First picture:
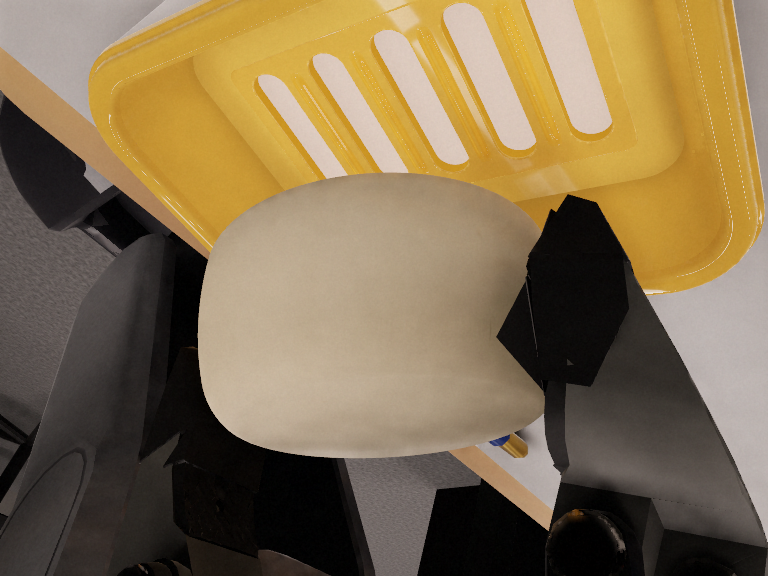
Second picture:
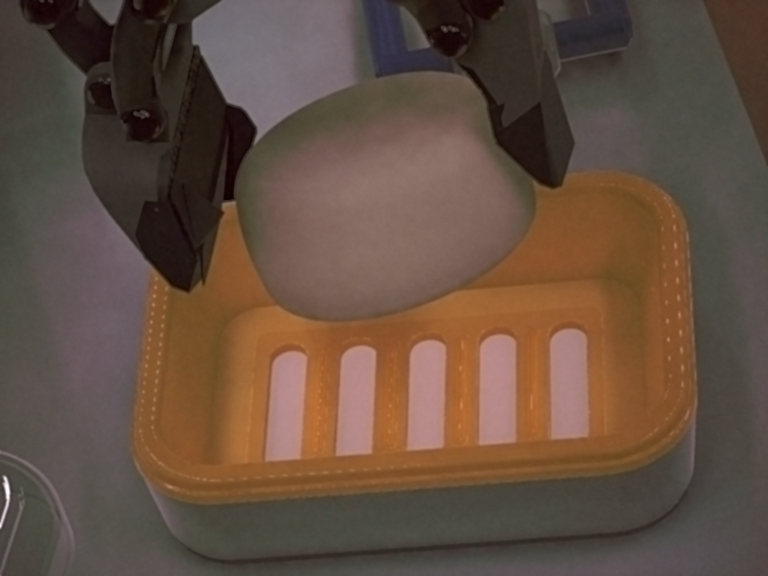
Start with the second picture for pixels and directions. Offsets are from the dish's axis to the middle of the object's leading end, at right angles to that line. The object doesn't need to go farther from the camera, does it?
No, it doesn't.

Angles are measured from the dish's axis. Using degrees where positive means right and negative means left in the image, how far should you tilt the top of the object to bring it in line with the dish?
8°

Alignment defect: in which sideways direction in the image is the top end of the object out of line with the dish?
Left

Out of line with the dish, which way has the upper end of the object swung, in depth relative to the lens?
Away from the lens

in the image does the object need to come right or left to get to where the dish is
left

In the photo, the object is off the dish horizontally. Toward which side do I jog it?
The left side
